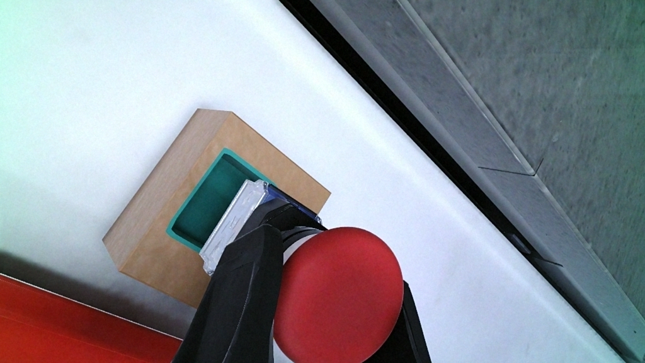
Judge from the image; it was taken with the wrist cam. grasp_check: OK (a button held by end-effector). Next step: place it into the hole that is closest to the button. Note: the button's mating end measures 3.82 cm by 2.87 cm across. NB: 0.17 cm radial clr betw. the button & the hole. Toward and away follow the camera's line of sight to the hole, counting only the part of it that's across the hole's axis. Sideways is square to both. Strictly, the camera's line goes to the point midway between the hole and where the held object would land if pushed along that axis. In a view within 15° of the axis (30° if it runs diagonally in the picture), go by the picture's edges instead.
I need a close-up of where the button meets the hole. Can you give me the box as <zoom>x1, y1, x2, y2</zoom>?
<zoom>110, 3, 470, 363</zoom>
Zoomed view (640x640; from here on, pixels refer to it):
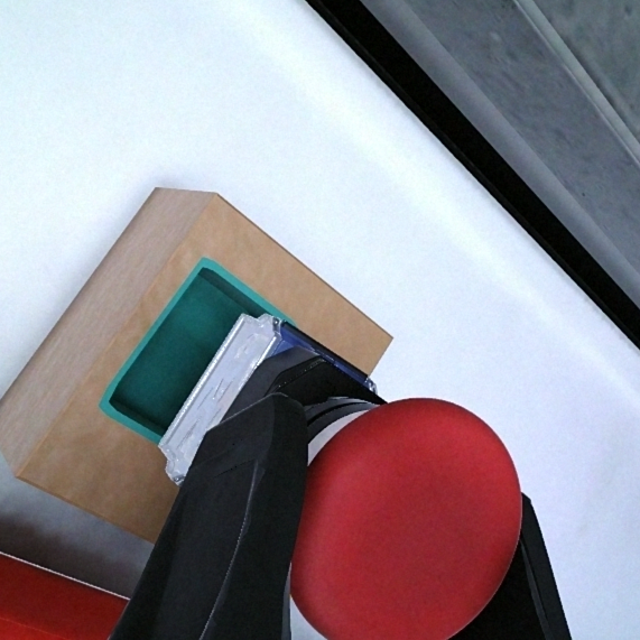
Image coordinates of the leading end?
(252, 408)
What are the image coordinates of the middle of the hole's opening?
(204, 364)
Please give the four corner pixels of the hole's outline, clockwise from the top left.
(202, 262), (293, 330), (206, 462), (104, 403)
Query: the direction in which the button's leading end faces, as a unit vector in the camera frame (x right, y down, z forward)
[-0.46, -0.15, 0.88]
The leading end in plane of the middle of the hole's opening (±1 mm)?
No
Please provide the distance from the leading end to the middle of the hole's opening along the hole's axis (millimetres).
33.7
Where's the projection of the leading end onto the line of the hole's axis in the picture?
(260, 397)
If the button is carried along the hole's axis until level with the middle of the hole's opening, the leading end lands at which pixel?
(197, 374)
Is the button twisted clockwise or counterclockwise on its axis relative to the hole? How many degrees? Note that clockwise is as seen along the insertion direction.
3° counterclockwise
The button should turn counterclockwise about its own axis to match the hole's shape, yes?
No
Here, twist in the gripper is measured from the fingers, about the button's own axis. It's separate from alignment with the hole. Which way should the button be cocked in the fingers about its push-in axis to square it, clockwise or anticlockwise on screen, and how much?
anticlockwise, 6°
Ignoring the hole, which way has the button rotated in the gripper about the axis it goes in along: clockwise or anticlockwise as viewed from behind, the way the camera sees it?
clockwise
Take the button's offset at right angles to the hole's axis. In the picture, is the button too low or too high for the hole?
It's too low in the picture.
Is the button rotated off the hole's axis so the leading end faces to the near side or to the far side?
Far side
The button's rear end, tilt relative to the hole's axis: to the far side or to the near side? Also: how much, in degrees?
6° to the near side
